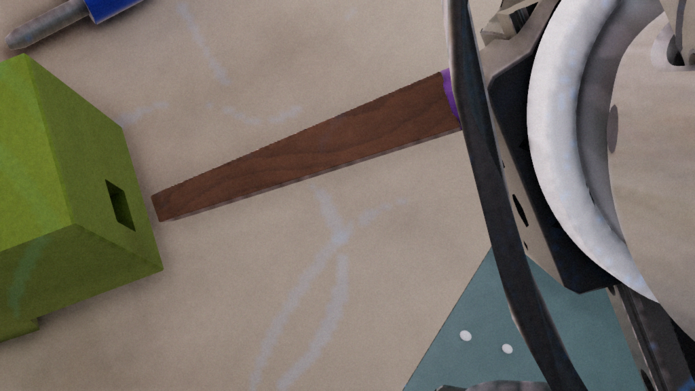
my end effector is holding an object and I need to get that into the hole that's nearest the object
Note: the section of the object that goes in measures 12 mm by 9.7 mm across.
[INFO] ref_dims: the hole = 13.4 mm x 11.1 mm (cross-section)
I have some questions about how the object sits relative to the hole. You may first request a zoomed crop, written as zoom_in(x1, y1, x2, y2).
zoom_in(30, 50, 340, 360)
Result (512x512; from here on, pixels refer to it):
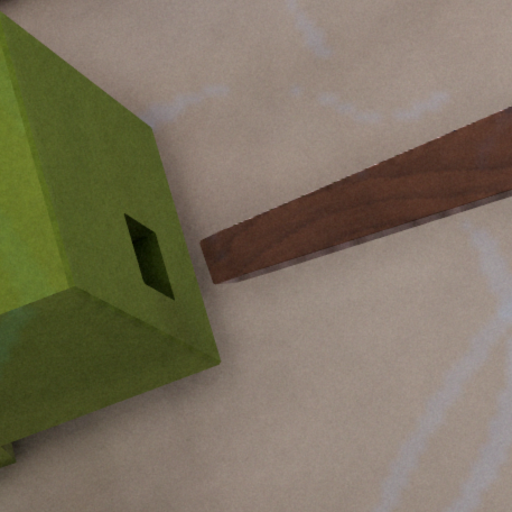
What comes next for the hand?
Tilt the object's rear end 6° farther from the camera, pivoting on its leading end. Roll it 12° clockwise, as seen from its rear end. Move the object 4 mm up in the image and 4 mm farther from the camera. Then slide it straight in.
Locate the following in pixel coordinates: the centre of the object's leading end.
(216, 262)
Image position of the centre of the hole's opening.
(149, 257)
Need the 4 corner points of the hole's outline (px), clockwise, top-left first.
(123, 212), (155, 232), (175, 301), (143, 283)
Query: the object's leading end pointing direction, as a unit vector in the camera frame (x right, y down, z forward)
[-0.92, 0.33, 0.20]
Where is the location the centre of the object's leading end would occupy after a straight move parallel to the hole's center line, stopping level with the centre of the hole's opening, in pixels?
(152, 286)
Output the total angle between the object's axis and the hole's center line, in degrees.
6
